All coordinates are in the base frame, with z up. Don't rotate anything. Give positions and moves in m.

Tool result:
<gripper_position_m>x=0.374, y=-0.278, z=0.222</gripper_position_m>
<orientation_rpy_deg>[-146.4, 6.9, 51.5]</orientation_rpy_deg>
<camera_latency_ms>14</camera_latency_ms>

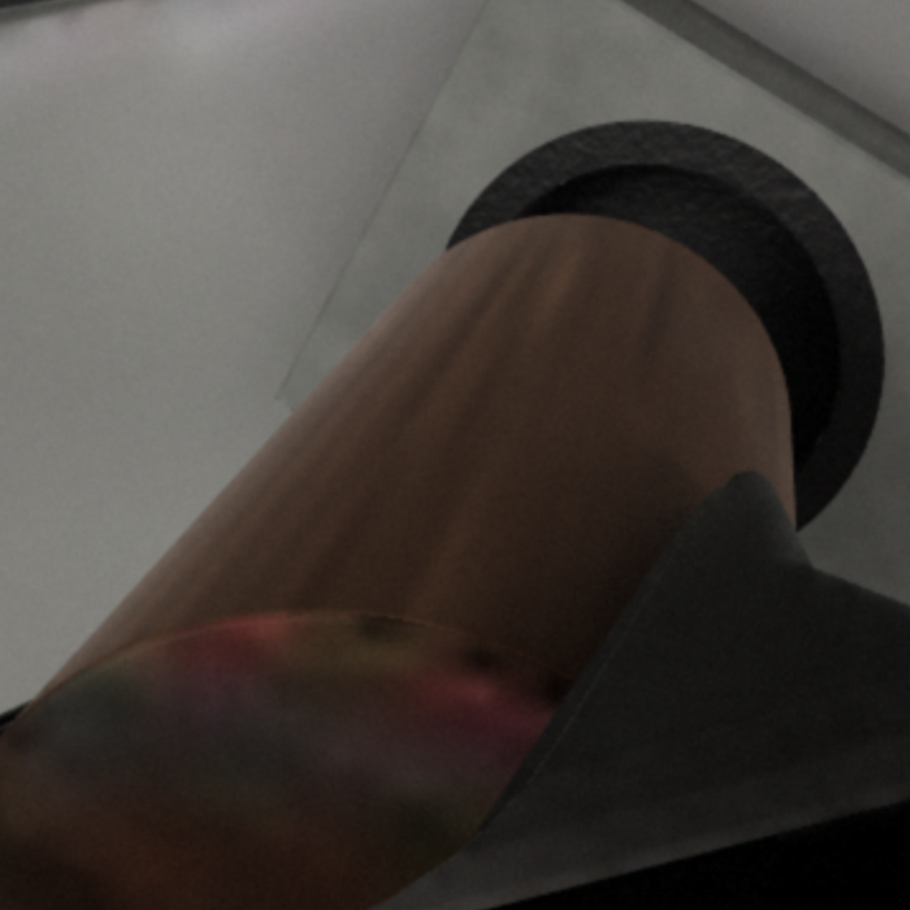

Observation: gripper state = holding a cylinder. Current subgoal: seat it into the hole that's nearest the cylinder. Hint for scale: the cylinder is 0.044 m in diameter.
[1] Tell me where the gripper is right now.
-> x=0.374, y=-0.278, z=0.222
